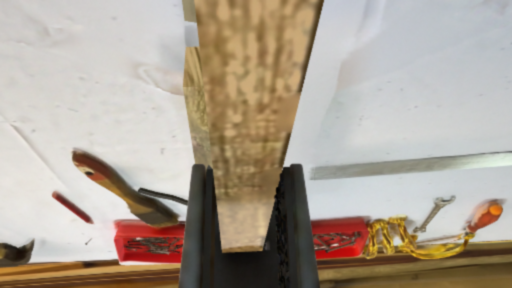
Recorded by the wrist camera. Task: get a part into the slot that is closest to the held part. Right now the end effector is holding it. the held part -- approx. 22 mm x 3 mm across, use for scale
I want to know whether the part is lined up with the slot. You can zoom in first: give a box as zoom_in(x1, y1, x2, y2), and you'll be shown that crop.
zoom_in(200, 188, 300, 288)
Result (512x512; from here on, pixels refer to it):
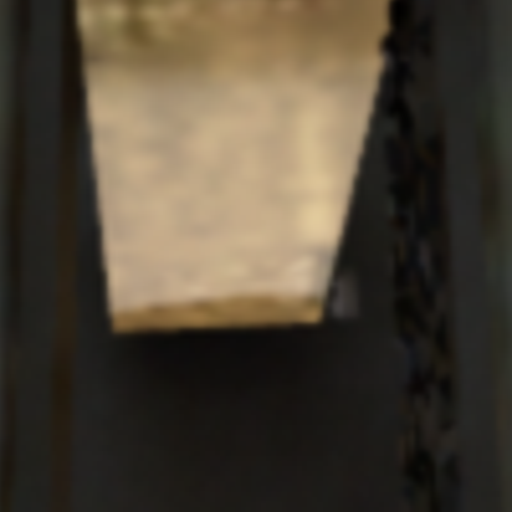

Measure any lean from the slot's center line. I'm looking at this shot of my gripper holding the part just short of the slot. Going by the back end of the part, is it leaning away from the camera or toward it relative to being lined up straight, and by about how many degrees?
Toward the camera, 3°

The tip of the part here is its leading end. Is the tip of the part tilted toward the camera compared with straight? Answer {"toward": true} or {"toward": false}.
{"toward": false}

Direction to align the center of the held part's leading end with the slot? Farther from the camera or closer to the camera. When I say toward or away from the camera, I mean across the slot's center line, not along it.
Farther

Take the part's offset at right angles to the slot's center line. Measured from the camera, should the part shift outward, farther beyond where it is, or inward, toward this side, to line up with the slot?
Outward
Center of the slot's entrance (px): (232, 296)
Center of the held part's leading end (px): (215, 312)
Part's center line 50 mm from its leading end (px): (226, 162)
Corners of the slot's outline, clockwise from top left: (122, 277), (340, 271), (343, 315), (122, 322)
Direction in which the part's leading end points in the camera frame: [-0.05, 0.49, 0.87]
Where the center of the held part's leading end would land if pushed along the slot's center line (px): (215, 318)
